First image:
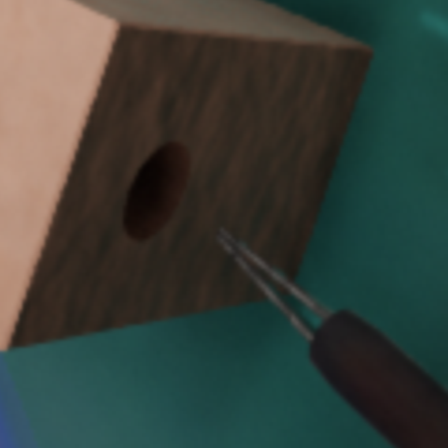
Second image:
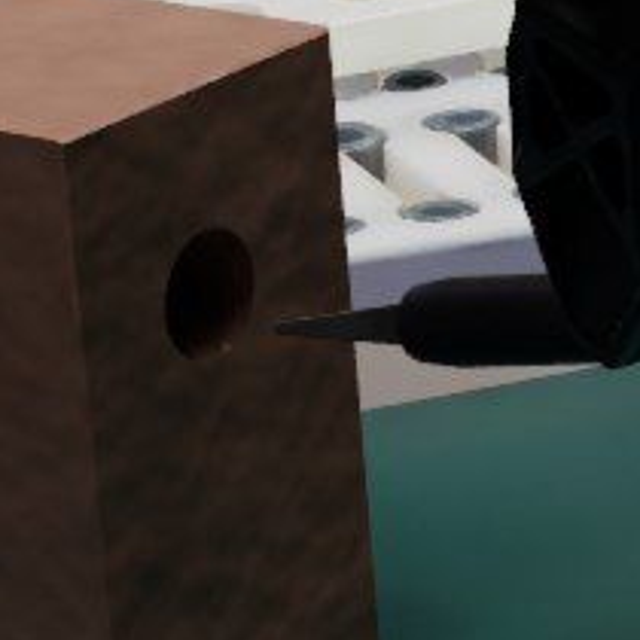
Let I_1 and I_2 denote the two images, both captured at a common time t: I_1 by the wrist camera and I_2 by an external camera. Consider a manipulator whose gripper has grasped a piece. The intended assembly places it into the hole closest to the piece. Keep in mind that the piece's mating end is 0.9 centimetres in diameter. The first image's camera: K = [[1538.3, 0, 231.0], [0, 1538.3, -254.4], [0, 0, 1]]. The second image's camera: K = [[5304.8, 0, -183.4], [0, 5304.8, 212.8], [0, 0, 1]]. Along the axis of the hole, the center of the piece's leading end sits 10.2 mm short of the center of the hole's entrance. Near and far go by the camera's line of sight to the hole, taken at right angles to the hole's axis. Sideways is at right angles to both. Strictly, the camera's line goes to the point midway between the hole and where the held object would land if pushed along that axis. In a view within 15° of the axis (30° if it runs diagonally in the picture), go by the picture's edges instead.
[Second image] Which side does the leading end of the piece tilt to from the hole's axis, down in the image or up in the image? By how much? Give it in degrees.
Down, 9°
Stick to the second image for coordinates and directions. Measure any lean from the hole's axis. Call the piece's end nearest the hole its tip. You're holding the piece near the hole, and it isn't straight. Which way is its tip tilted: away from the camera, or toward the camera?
away
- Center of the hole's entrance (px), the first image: [157, 191]
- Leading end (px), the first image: [219, 232]
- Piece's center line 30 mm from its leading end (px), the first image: [372, 373]
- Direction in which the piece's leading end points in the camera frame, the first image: [-0.61, -0.33, 0.72]
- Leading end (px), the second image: [278, 328]
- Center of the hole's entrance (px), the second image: [210, 294]
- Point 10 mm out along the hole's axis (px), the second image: [284, 309]
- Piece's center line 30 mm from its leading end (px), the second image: [474, 321]
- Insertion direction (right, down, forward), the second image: [-0.71, -0.14, 0.69]
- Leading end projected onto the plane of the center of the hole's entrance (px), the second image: [202, 312]
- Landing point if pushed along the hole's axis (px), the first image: [160, 200]
